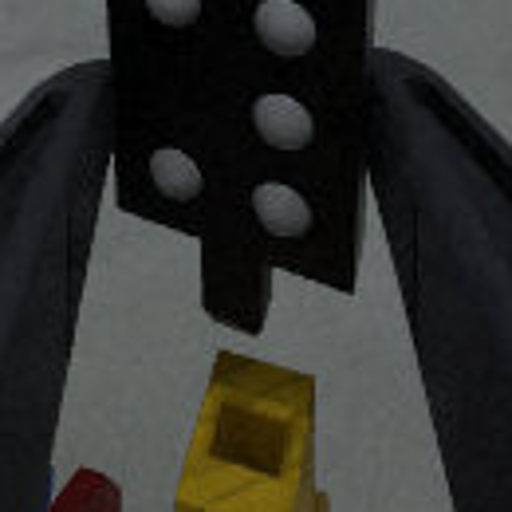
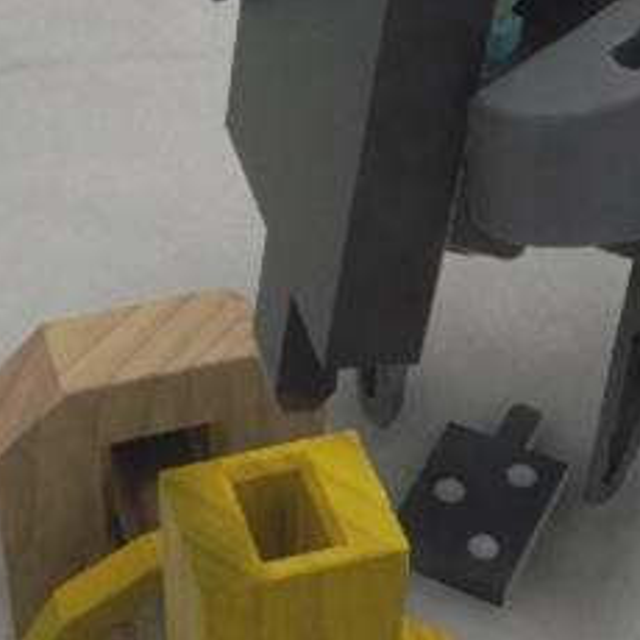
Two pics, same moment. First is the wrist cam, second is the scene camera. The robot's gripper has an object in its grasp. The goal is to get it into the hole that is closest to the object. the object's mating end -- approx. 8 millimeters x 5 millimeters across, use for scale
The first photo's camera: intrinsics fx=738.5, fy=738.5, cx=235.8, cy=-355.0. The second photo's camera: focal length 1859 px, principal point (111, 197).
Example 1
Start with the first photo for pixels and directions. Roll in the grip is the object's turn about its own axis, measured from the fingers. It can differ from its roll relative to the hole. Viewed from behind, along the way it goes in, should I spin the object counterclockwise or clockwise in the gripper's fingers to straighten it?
counterclockwise
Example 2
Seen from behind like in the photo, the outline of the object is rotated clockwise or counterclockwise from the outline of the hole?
clockwise
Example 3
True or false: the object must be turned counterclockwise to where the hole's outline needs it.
True
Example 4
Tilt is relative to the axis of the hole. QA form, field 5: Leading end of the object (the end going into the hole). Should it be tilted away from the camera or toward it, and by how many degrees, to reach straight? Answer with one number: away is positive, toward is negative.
-8°
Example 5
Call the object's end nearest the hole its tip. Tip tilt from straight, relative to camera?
8° away from the camera.
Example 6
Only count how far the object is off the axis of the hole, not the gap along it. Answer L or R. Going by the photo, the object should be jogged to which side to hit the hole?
R
